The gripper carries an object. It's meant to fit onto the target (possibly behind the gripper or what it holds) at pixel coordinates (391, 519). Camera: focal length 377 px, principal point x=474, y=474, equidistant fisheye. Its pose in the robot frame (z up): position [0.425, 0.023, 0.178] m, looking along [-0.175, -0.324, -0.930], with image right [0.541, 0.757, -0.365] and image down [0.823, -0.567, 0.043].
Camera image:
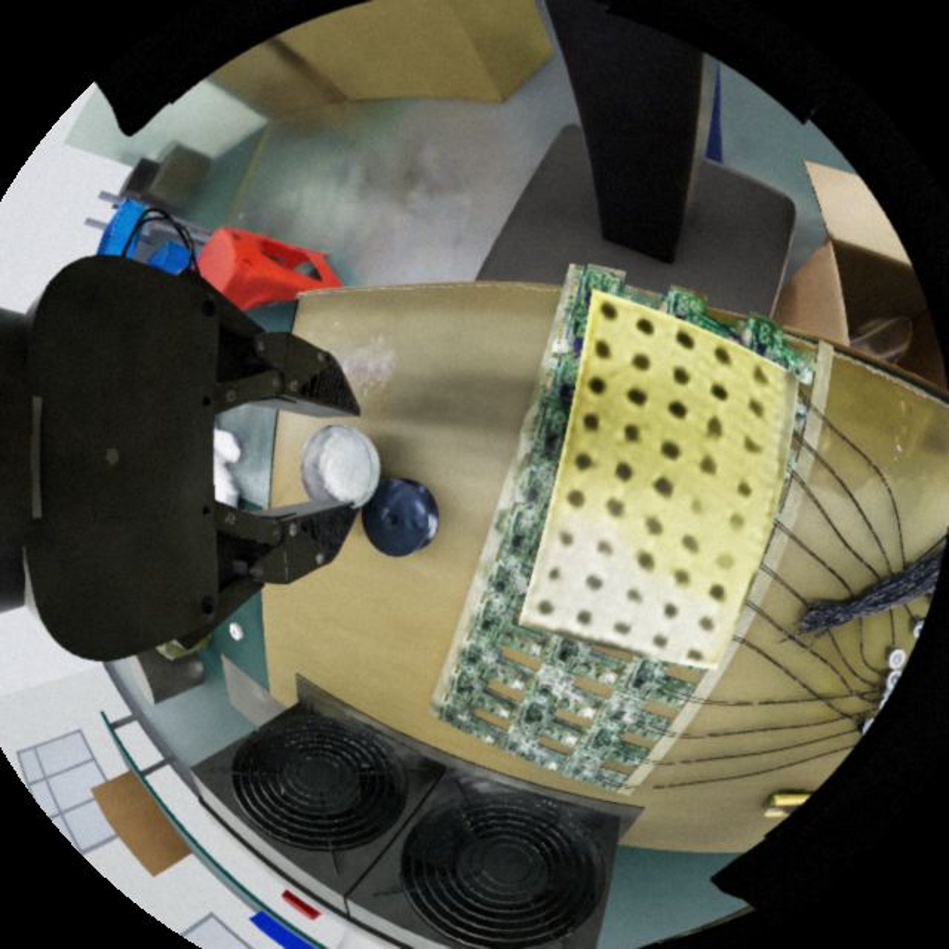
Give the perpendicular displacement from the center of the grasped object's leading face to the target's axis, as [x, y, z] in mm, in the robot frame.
[37.6, 8.4, 0.0]

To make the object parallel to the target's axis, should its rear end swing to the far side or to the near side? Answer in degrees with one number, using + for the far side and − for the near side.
+10

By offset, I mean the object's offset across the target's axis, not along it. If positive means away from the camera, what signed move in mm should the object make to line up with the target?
-24.4 mm

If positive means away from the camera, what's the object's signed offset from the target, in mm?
+24.4 mm

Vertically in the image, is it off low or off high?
High

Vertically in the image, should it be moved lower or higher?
Lower

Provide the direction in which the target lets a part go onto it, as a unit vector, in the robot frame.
[0.00, 0.00, -1.00]

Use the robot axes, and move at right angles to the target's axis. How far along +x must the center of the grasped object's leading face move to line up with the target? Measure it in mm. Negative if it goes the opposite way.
+37.6

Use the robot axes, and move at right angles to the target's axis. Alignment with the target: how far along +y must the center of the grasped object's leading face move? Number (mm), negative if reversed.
+8.4

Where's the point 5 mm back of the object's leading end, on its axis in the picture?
x=337, y=469

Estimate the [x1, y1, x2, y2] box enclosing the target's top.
[361, 480, 426, 557]

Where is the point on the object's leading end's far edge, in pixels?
x=308, y=475

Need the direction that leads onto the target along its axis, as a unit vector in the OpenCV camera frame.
[0.37, -0.04, 0.93]

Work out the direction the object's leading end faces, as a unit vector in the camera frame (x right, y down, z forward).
[0.20, -0.05, 0.98]

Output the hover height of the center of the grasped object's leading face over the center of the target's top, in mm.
5.5

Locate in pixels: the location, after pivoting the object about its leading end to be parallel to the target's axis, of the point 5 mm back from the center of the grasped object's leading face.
x=335, y=469

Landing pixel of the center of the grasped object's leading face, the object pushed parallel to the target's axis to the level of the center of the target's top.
x=348, y=468
